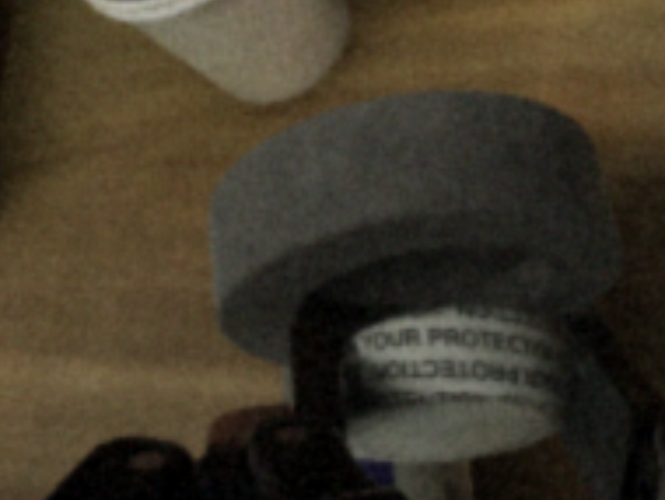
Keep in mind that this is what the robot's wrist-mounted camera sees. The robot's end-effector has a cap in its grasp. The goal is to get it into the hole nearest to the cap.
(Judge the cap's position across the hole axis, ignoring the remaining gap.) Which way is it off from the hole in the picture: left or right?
Right
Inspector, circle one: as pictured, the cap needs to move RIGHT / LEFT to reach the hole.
Left
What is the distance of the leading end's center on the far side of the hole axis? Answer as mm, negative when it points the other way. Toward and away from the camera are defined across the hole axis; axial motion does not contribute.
-0.1
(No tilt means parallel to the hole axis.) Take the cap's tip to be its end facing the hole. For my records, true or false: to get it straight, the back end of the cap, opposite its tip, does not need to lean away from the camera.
False
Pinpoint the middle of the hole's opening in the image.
(423, 303)
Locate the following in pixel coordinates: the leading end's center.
(444, 348)
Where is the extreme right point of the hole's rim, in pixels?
(550, 282)
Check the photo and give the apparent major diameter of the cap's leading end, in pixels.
224 px
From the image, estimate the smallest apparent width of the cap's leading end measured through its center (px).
82 px
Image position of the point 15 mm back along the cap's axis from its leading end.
(453, 431)
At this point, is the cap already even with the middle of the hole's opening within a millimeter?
no
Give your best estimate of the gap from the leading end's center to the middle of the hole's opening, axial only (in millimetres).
8.8 mm
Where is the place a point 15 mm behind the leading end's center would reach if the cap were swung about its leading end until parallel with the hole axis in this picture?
(457, 432)
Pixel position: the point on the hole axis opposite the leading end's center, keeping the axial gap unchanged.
(431, 350)
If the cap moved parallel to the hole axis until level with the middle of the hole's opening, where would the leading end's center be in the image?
(436, 301)
